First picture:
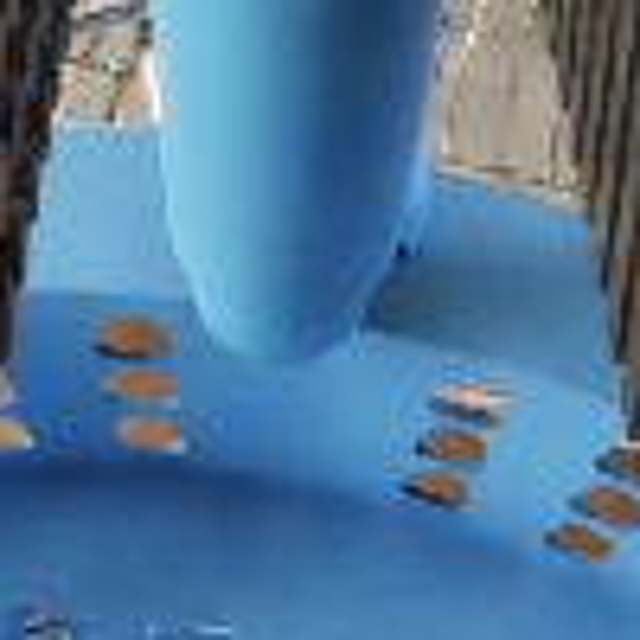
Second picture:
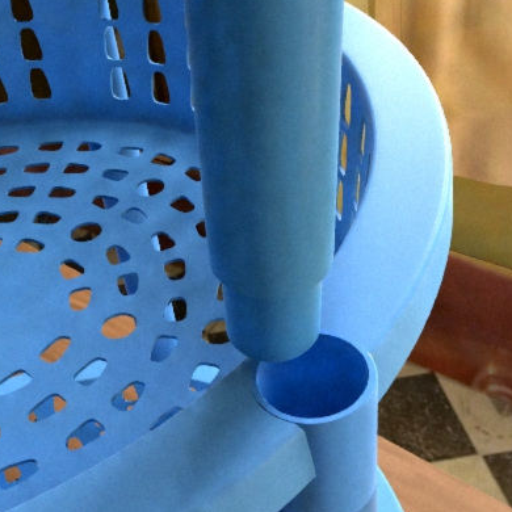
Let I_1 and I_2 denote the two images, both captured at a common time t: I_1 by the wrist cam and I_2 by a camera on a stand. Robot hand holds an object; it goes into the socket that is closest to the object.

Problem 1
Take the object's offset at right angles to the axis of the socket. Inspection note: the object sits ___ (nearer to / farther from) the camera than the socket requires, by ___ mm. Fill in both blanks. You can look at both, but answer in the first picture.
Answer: Nearer to, 10 mm

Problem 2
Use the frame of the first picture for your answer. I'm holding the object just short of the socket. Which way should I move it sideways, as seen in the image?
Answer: Right.

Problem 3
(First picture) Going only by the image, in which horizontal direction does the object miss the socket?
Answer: Leftward

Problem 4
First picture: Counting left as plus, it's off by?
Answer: 5 mm

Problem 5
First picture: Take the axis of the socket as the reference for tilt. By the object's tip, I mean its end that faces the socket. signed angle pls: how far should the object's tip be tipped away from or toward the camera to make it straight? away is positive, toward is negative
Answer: +5°

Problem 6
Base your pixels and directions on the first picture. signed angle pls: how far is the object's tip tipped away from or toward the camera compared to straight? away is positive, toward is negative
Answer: -5°
